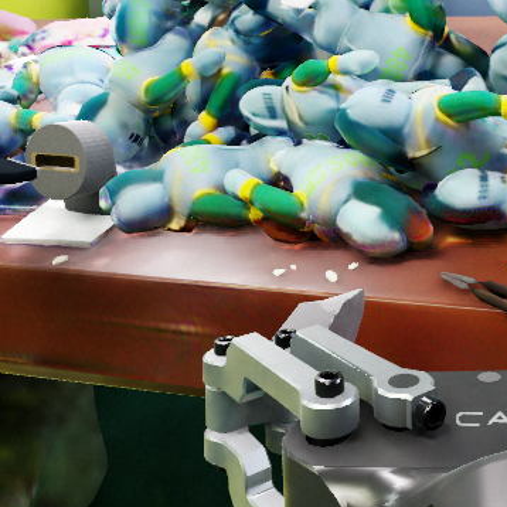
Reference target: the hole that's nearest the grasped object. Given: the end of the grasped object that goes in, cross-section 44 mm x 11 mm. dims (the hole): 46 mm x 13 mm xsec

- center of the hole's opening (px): x=55, y=162
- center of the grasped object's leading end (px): x=23, y=167
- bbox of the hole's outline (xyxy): [35, 153, 74, 170]
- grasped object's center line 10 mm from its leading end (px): x=13, y=169
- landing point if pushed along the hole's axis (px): x=54, y=162
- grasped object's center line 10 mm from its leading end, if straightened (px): x=13, y=169
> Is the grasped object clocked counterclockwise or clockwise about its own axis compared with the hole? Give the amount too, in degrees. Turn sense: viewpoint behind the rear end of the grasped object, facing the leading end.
8.1° clockwise
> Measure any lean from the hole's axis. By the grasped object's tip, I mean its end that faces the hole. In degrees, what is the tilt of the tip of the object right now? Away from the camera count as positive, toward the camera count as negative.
-4.0°
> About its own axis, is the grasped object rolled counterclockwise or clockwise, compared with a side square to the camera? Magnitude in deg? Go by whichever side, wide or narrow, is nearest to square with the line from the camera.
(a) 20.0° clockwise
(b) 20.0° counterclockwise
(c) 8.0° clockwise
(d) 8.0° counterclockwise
a
